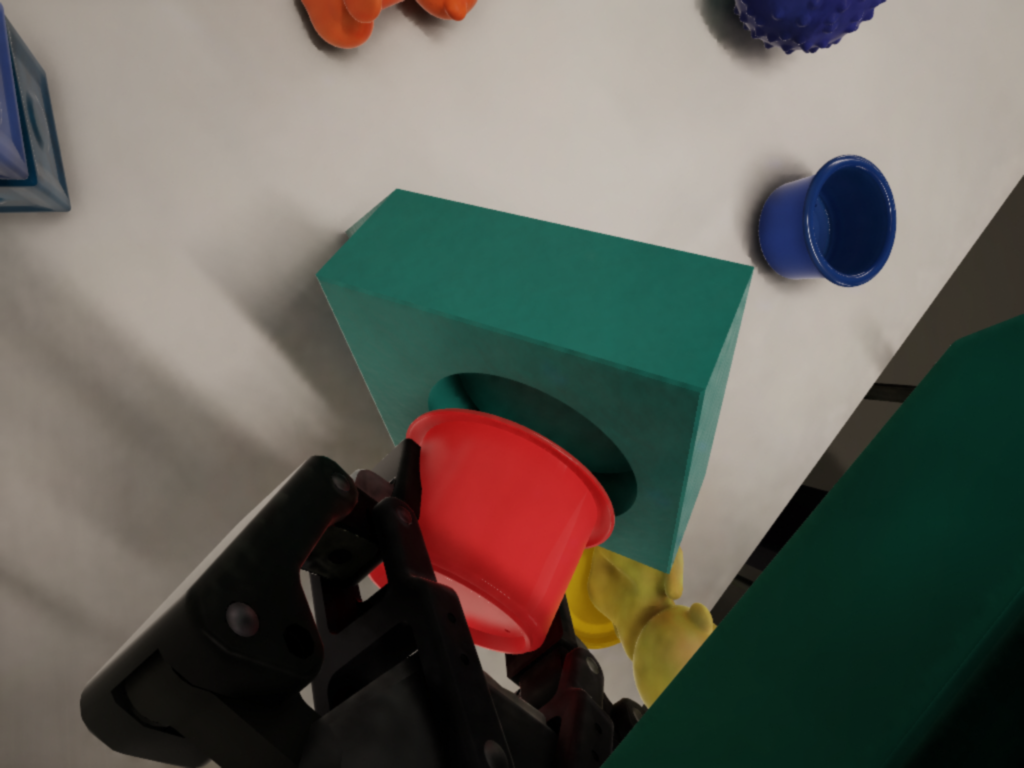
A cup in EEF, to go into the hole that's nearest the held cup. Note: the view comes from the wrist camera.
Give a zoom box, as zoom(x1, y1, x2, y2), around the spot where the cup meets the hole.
zoom(330, 280, 750, 700)
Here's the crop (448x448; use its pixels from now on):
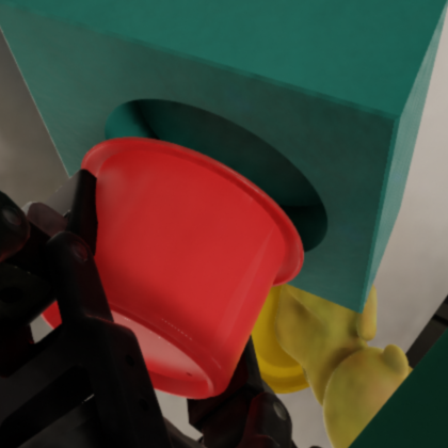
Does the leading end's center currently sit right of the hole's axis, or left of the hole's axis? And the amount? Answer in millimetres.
1 mm left
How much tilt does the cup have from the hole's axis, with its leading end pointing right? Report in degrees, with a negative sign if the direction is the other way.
-2
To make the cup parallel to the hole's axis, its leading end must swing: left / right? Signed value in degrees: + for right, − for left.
2
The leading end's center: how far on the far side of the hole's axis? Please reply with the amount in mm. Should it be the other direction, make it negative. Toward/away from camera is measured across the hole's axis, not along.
0
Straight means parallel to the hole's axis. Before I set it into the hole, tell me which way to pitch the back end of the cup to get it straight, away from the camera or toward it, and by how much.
Away from the camera by 3°
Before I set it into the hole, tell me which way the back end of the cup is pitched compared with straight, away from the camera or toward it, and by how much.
Toward the camera by 3°
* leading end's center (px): (191, 212)
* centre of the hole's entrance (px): (210, 183)
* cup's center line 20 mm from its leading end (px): (161, 270)
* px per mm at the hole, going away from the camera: 1.5
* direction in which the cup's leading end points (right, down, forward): [0.41, -0.72, 0.56]
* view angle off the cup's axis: 64°
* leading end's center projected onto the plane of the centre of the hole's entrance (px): (208, 182)
